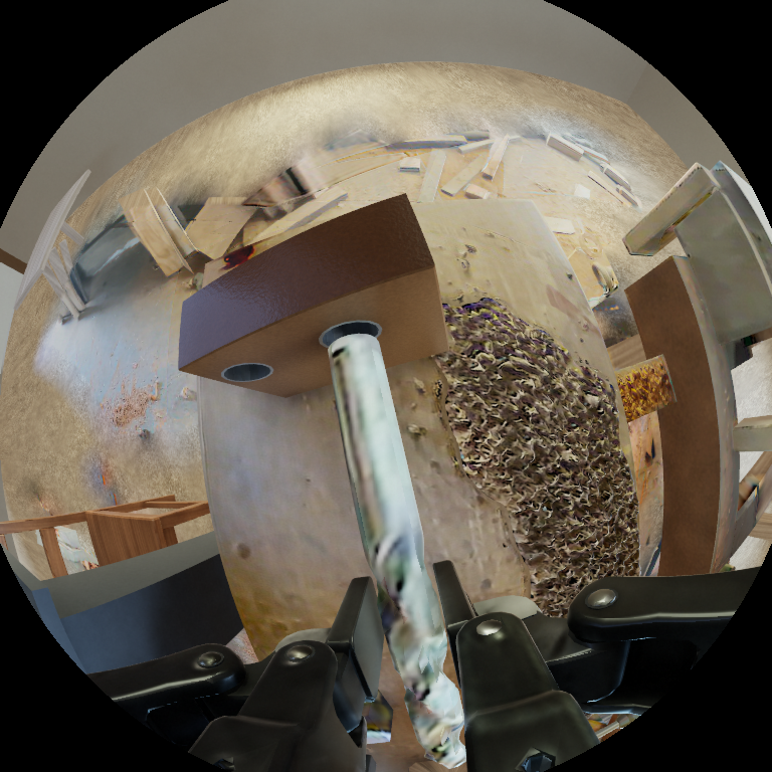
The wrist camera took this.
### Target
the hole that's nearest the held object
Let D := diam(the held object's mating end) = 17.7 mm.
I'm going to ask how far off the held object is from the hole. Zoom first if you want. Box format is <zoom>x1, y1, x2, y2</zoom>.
<zoom>190, 240, 450, 500</zoom>
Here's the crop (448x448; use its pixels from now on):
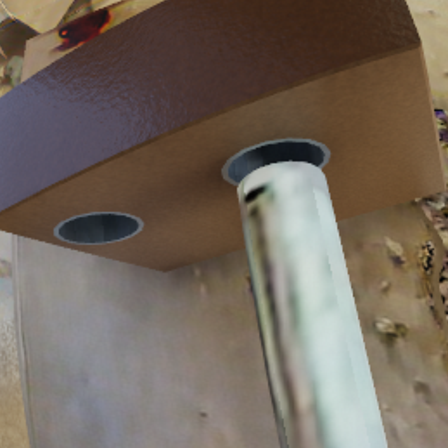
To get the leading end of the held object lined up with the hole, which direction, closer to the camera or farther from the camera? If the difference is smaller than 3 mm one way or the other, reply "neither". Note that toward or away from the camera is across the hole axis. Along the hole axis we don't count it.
neither
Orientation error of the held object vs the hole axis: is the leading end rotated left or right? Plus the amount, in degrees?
0°
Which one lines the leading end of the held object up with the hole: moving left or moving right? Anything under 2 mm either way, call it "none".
none
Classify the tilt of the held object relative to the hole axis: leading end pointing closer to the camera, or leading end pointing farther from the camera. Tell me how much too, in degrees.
Farther, 8°
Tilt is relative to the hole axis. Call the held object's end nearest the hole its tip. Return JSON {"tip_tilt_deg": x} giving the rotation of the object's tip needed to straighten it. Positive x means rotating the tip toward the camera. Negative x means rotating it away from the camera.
{"tip_tilt_deg": 8}
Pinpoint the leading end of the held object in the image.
[281, 186]
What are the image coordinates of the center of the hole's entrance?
[276, 165]
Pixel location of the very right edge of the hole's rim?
[325, 155]
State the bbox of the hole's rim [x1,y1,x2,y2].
[227, 141, 324, 185]
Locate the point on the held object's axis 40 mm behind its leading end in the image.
[320, 386]
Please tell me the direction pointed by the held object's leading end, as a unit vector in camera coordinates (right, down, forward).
[-0.21, -0.91, 0.36]
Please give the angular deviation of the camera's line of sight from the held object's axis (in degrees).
60°
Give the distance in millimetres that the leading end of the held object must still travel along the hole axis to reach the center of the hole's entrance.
4.9 mm
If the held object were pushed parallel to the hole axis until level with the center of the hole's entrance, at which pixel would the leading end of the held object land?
[277, 164]
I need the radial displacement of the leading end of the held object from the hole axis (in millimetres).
0.4 mm
